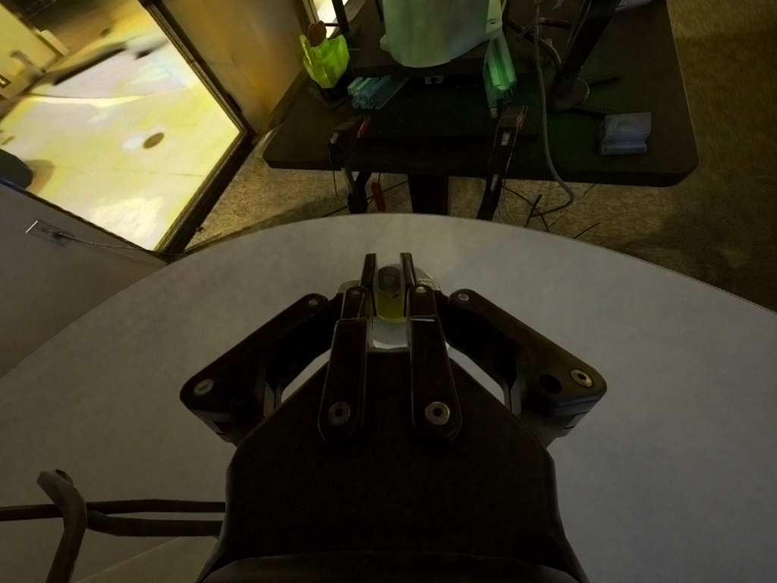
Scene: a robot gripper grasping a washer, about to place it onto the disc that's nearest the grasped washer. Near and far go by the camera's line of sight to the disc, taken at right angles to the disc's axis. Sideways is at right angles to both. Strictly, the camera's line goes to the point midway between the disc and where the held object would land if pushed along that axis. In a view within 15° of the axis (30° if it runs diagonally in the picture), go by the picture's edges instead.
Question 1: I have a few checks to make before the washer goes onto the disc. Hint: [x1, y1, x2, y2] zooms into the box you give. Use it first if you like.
[340, 240, 450, 350]
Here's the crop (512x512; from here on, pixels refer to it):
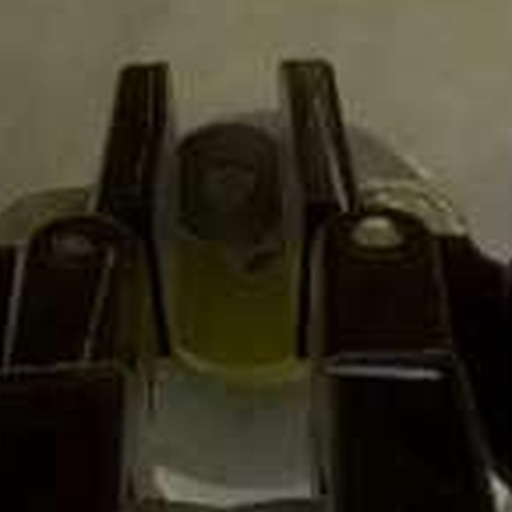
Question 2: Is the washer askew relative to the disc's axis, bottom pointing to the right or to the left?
Left
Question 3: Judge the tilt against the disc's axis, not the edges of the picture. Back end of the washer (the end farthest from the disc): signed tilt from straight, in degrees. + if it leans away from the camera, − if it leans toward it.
-8°
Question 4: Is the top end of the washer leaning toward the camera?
Yes
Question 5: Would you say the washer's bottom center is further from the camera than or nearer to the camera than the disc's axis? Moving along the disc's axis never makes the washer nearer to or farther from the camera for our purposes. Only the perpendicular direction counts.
Further
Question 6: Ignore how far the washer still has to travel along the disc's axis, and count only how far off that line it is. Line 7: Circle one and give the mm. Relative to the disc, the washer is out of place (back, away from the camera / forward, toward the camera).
Back, away from the camera, 6.6 mm
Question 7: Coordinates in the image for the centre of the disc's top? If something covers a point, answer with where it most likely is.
(251, 247)
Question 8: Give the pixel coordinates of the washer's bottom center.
(229, 188)
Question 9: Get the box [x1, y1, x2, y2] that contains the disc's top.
[133, 137, 376, 366]
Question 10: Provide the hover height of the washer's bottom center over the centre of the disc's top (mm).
7.2
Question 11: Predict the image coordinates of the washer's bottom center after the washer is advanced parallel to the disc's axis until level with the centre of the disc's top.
(239, 209)
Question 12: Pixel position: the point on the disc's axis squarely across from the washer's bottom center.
(242, 227)
